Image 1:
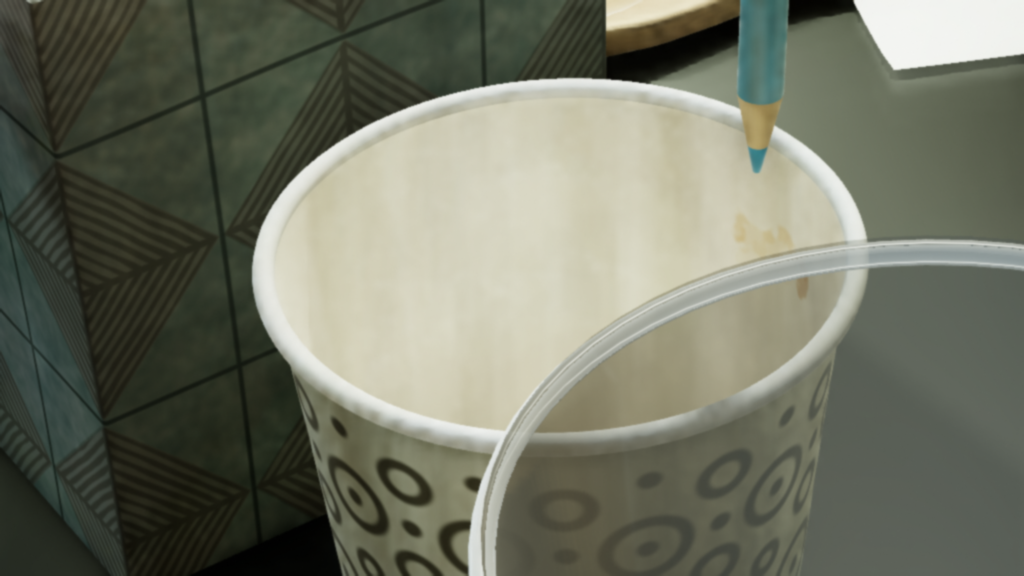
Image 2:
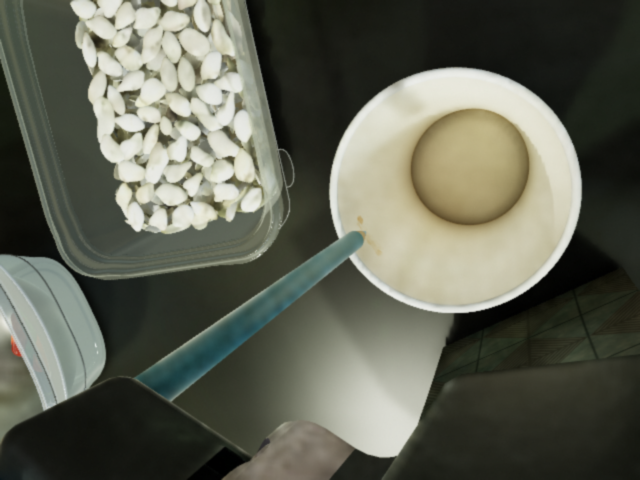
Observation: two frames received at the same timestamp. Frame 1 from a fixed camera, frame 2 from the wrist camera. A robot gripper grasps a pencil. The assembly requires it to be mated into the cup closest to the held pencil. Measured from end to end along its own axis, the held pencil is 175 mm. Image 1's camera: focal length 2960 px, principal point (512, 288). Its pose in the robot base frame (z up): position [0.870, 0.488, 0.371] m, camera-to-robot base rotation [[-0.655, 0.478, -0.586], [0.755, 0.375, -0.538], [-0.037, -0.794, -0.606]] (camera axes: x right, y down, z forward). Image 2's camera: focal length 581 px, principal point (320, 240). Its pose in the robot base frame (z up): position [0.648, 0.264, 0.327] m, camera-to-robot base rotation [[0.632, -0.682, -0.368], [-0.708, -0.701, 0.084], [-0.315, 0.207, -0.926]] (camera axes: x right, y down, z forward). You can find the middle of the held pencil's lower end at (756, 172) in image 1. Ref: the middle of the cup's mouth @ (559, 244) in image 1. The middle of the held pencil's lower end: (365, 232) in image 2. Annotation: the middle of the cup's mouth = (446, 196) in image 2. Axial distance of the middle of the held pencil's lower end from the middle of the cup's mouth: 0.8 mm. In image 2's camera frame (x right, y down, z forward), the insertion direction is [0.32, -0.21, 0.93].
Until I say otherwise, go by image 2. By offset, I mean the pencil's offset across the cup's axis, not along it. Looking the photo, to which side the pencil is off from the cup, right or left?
Left

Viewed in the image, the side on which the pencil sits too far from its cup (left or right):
Left

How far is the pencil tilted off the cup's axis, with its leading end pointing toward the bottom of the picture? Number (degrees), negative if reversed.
0

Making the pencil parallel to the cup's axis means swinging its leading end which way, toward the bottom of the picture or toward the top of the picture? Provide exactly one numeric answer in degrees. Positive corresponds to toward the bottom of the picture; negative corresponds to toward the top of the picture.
0

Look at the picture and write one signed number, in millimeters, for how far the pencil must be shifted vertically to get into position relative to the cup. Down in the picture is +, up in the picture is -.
-15.2 mm
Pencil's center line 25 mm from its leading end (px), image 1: (763, 29)
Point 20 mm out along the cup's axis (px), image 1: (555, 131)
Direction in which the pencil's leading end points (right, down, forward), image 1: [0.01, 0.80, 0.60]
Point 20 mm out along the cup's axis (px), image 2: (439, 204)
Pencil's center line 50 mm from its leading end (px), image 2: (320, 265)
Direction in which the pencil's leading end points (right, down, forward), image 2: [0.34, -0.21, 0.92]
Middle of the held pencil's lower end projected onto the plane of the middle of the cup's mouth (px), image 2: (365, 231)
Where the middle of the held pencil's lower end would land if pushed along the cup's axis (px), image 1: (756, 176)
